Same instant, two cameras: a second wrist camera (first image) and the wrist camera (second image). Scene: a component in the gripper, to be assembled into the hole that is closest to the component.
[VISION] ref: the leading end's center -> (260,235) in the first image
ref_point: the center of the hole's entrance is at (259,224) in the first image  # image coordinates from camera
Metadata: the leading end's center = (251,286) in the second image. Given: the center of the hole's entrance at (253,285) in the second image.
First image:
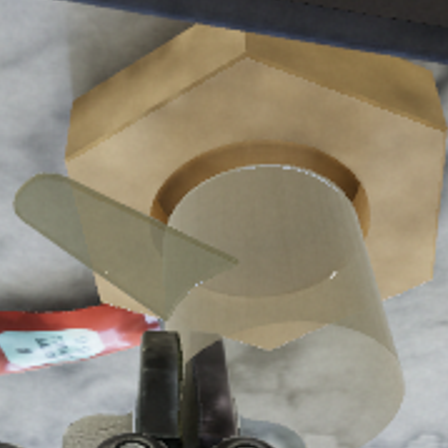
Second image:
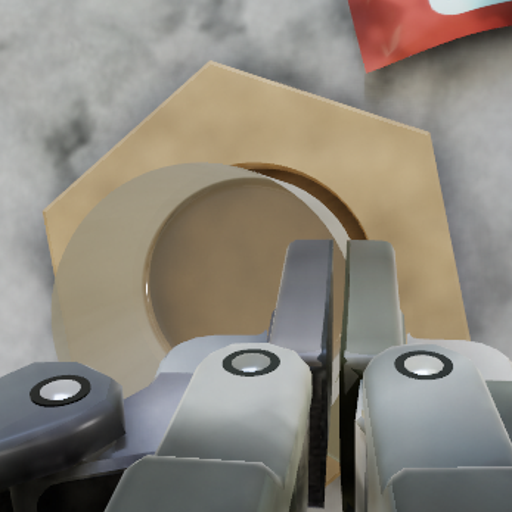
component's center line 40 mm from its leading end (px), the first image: (280,371)
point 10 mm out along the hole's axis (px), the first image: (261,256)
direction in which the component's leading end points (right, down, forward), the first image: [-0.05, -0.69, 0.72]
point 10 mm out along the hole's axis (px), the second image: (247,288)
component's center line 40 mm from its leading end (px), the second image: (210,311)
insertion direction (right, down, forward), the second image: [0.10, -0.01, 1.00]
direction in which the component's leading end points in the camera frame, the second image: [0.15, -0.05, 0.99]
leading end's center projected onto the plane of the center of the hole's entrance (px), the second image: (253,285)
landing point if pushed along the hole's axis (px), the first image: (259,224)

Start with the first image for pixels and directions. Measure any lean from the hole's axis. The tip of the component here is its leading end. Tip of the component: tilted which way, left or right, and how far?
3° to the left

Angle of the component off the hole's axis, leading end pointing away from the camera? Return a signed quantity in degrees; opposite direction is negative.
2
